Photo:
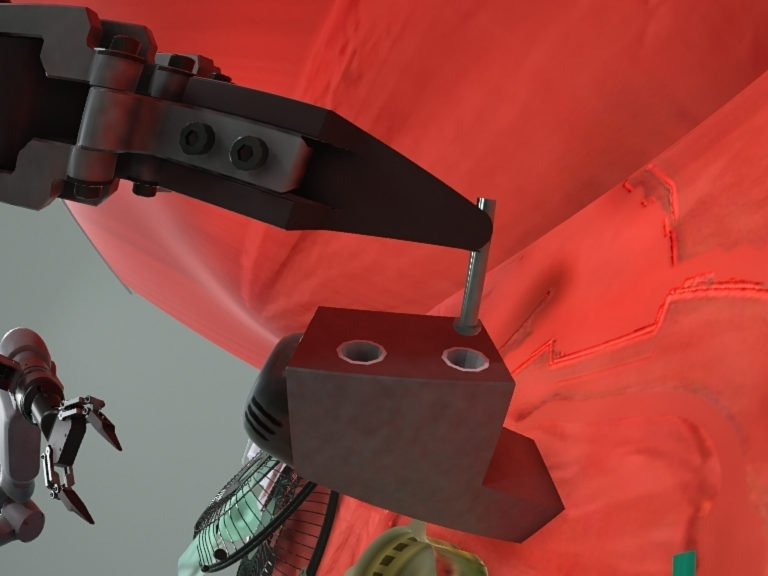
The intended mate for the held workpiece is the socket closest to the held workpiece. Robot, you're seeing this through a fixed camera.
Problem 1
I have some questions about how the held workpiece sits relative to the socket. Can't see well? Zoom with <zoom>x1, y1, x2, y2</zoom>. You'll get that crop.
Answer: <zoom>340, 240, 540, 440</zoom>
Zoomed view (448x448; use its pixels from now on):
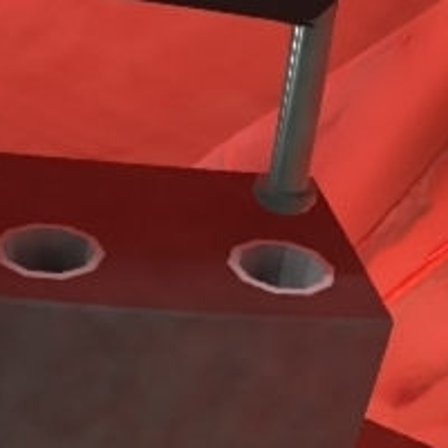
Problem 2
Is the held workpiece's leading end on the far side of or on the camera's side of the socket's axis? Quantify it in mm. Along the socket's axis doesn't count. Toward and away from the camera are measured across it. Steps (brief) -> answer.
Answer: Leading end at (282, 206), socket at (281, 265)
Gap along the axis ≈ 8.5 mm
Pushed straight in, it lands at (268, 282)
Its miss has a component of 18.6 px towards the camera
Scale that way ≈ 4.6 px/mm
Offset = 18.6 / 4.6 = 4.0 mm
Answer: 4.0 mm to the camera's side
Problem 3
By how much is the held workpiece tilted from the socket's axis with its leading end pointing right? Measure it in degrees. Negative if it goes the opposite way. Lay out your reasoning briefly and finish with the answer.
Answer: Leading end at (282, 206)
10 mm back along its center line: (300, 109)
If it were straight, that would be at (300, 109)
The difference has a component of 0.1 px right
At about 10.68 px/mm, that's 0.1 / 10.68 = 0.0 mm
Its tail end leans asin(0.0 / 10) = 0° that way
Answer: 0
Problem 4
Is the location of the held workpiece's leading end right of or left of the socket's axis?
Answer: Left
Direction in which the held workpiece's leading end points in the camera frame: [-0.08, 0.94, 0.33]
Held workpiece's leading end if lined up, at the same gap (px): (296, 192)
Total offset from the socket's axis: 4.2 mm
